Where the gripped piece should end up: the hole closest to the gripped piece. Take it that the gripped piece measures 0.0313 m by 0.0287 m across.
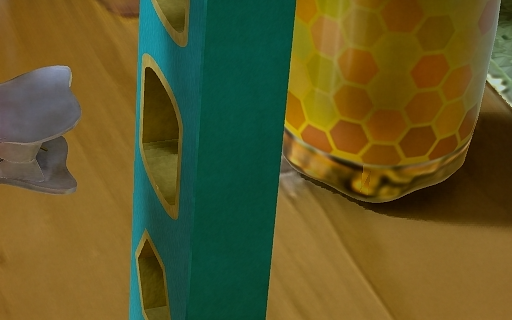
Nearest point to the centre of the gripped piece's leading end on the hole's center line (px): (75,147)
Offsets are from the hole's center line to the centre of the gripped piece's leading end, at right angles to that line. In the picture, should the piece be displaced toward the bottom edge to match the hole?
Yes
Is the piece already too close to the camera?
Yes
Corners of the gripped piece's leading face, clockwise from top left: (70,60), (84,113), (78,196), (65,143)
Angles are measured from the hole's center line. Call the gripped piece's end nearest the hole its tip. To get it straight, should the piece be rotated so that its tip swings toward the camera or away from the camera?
Away from the camera
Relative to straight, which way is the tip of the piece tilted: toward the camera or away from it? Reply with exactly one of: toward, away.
toward
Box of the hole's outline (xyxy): [142, 66, 178, 206]
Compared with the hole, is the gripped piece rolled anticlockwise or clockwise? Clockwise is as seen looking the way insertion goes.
Clockwise
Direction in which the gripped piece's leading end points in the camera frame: [0.96, -0.08, 0.26]
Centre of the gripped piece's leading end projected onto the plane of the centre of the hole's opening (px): (159,117)
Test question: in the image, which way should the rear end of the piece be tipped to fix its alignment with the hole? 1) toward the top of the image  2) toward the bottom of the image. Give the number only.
2
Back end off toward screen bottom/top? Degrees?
Toward screen top, 3°
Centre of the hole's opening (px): (159,136)
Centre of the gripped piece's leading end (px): (74,128)
